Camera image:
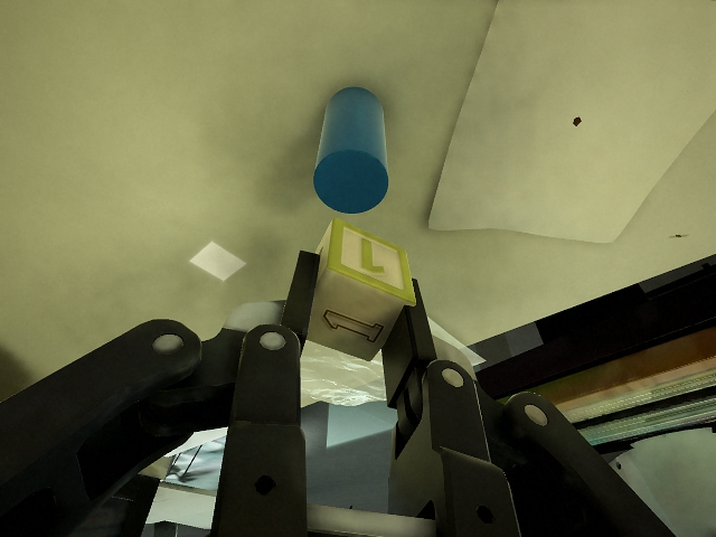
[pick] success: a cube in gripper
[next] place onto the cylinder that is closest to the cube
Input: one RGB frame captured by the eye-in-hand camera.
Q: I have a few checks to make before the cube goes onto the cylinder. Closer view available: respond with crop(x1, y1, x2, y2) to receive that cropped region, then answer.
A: crop(190, 90, 530, 430)
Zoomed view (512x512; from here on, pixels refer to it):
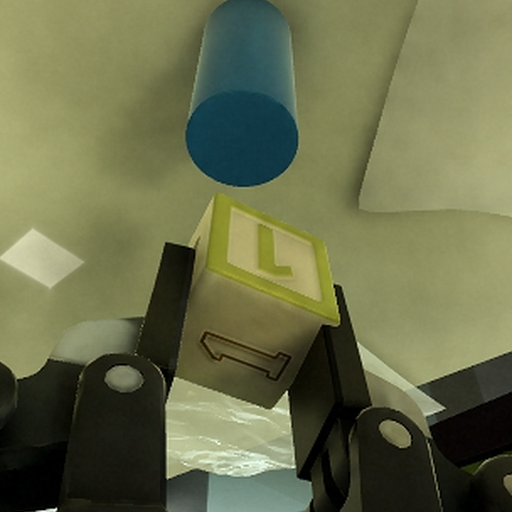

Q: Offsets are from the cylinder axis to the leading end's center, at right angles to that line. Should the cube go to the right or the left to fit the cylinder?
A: It should go to the left.

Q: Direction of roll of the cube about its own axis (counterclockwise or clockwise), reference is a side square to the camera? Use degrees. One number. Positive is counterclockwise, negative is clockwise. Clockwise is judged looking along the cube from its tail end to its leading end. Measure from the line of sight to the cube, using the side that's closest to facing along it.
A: -24

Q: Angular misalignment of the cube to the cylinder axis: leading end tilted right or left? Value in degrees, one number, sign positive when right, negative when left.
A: 0

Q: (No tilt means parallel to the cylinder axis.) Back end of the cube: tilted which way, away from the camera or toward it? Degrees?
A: Toward the camera, 10°

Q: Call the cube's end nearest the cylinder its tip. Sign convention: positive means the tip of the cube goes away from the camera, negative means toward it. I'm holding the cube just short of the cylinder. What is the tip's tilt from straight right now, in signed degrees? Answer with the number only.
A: 10

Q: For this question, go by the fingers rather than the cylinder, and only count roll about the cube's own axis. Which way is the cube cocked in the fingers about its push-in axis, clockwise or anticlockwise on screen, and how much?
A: clockwise, 10°

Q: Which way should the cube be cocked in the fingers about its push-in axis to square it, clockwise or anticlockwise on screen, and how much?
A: anticlockwise, 10°

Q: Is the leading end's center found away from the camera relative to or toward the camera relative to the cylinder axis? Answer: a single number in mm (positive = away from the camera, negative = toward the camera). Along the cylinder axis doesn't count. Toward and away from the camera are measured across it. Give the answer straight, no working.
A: 18.5

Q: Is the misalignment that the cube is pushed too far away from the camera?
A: Yes
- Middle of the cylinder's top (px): (242, 143)
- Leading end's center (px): (244, 262)
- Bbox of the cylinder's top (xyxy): [185, 91, 298, 187]
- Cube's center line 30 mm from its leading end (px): (240, 348)
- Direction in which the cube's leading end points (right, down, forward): [0.01, -0.59, 0.80]
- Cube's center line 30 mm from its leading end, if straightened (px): (241, 365)
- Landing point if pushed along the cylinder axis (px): (246, 200)
